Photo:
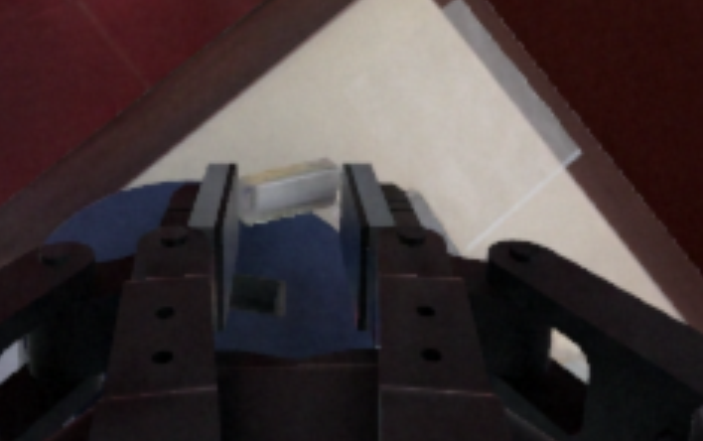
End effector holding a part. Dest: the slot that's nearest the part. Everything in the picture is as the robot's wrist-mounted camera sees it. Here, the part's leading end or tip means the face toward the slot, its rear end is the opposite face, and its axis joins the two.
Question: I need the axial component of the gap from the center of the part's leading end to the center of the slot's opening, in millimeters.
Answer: 17.3 mm
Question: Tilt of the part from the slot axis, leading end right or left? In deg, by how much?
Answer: right, 10 degrees
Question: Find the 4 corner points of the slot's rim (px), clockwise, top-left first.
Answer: [156, 262], [279, 281], [278, 314], [147, 294]
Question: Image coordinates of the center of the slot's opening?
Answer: [216, 287]
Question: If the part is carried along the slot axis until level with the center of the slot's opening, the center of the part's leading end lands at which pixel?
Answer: [274, 265]
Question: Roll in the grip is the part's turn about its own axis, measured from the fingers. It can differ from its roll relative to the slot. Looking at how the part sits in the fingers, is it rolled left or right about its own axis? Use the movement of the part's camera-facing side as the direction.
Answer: right
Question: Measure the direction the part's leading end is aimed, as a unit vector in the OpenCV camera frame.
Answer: [-0.04, 0.93, 0.35]
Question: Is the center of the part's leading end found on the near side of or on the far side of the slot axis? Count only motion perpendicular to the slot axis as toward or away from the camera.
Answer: far side
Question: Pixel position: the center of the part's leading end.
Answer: [287, 212]
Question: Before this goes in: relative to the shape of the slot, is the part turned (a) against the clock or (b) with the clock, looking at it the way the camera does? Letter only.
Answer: a
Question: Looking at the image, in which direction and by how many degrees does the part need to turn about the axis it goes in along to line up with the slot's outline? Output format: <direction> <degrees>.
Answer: clockwise 28
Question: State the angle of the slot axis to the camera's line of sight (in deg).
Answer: 46 degrees
